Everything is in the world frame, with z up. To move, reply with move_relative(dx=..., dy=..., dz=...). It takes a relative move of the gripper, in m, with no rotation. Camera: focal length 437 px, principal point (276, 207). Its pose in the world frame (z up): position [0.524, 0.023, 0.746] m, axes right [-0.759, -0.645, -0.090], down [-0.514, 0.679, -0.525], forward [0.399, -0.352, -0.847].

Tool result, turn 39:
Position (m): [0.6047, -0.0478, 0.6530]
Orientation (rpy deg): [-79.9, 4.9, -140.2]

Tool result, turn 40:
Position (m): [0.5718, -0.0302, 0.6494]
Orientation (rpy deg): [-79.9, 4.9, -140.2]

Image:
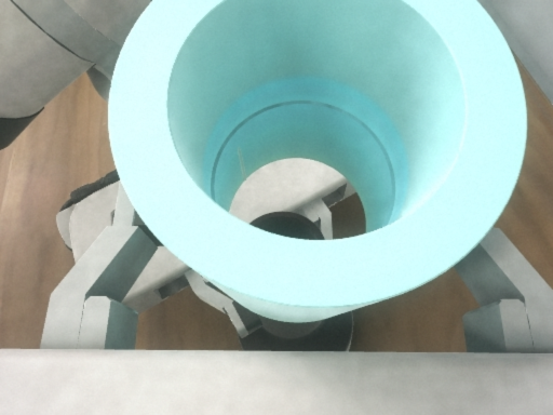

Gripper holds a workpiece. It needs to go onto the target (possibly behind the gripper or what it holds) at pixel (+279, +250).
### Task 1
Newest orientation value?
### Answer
[-79.9, 4.9, -140.2]
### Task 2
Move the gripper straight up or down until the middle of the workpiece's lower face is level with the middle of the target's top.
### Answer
move_relative(dx=0.0000, dy=0.0000, dz=-0.0614)
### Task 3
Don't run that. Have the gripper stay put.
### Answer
move_relative(dx=0.0000, dy=0.0000, dz=0.0000)
